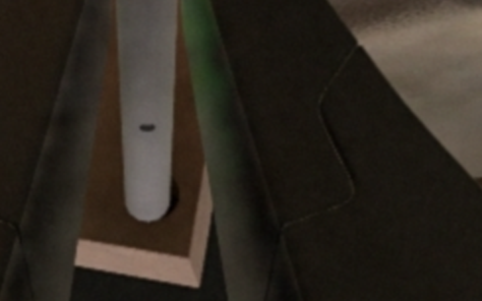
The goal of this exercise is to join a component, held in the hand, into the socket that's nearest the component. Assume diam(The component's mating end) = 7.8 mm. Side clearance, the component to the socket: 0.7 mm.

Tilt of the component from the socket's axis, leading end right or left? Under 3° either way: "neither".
Left

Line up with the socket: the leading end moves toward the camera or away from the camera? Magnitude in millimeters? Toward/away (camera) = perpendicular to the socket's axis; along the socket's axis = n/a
Away, 3.9 mm

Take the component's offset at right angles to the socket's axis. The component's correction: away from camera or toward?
Away from the camera.

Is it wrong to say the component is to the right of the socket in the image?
Yes
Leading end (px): [147, 201]
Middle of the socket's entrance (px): [154, 194]
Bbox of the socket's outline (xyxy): [130, 169, 179, 219]
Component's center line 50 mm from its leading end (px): [146, 74]
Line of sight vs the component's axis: 20°
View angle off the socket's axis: 21°
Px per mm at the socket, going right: 5.5
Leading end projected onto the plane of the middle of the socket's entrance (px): [153, 217]
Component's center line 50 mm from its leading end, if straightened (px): [97, 77]
